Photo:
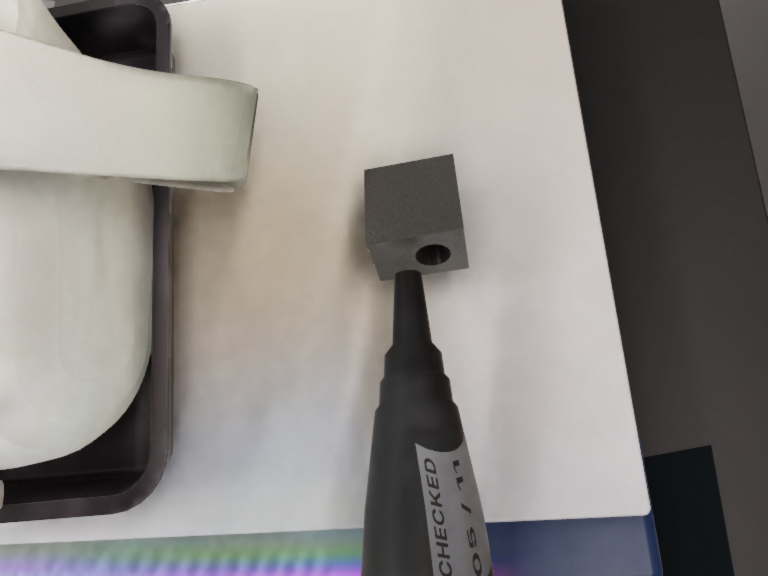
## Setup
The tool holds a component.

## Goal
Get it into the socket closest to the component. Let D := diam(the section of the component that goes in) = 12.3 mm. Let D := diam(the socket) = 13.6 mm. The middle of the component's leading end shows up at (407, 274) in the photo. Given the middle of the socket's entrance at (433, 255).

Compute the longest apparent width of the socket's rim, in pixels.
36
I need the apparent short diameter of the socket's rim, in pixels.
21
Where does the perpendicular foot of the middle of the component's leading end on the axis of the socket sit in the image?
(435, 277)
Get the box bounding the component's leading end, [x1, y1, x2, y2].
[394, 269, 421, 279]
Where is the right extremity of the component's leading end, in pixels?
(421, 273)
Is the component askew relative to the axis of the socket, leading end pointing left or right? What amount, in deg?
1° right
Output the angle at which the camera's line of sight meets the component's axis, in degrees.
69
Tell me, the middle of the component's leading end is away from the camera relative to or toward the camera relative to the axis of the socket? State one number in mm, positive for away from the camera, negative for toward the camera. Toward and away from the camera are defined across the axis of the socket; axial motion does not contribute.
-3
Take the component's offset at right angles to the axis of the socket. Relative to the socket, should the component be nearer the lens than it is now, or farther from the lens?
Farther
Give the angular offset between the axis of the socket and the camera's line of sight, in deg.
54
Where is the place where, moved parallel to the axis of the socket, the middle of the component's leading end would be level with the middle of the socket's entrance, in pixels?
(406, 252)
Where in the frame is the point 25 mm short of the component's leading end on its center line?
(412, 341)
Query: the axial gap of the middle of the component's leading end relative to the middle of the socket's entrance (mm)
10
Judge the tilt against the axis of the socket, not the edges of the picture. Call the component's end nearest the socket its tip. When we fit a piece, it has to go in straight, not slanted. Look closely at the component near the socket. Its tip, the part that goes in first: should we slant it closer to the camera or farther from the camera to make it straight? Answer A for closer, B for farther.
B
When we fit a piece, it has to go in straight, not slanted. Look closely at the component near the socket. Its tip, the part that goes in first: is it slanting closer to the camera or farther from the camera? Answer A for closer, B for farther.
A
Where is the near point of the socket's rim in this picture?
(432, 244)
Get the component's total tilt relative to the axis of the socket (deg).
14
